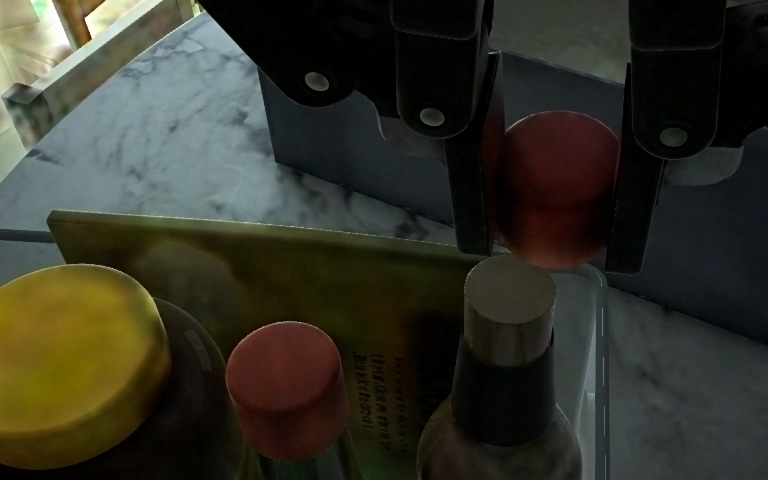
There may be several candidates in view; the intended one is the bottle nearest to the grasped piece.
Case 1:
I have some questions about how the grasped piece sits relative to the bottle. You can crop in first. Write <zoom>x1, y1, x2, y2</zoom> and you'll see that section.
<zoom>400, 60, 740, 400</zoom>
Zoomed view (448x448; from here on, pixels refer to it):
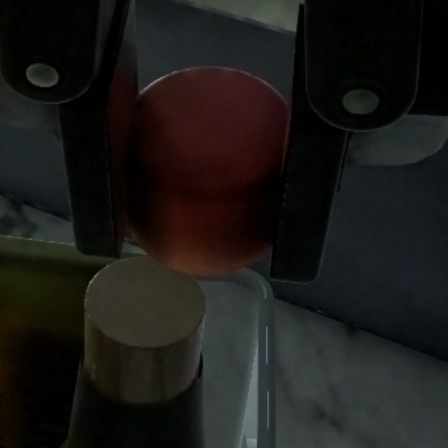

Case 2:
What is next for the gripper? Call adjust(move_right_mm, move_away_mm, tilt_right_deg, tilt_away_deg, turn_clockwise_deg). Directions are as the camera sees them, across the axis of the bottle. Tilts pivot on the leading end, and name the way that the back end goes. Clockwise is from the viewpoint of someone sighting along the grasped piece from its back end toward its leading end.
adjust(-8.6, 4.2, 1, 9, 0)

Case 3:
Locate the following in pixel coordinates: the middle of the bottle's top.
(145, 300)

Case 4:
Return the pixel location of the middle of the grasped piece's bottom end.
(205, 208)

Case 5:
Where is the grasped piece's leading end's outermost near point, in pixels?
(201, 276)

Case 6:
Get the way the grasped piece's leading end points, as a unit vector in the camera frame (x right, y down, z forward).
[0.11, 0.57, 0.82]

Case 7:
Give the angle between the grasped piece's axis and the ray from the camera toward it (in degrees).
36°

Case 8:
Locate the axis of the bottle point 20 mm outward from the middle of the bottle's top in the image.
(149, 221)

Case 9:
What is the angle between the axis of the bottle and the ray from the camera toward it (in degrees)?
40°

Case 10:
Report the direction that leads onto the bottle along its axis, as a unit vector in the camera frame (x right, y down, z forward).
[0.06, 0.68, 0.73]

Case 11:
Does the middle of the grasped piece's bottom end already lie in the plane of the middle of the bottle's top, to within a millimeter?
No

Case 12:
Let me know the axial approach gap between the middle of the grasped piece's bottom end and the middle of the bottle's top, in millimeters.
28.2 mm

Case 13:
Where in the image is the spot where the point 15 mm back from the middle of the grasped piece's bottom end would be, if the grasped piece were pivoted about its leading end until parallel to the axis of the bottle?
(212, 136)

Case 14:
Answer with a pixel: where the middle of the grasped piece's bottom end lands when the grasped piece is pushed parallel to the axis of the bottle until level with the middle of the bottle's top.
(193, 322)

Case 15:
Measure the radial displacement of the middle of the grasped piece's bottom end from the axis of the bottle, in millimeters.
9.6 mm
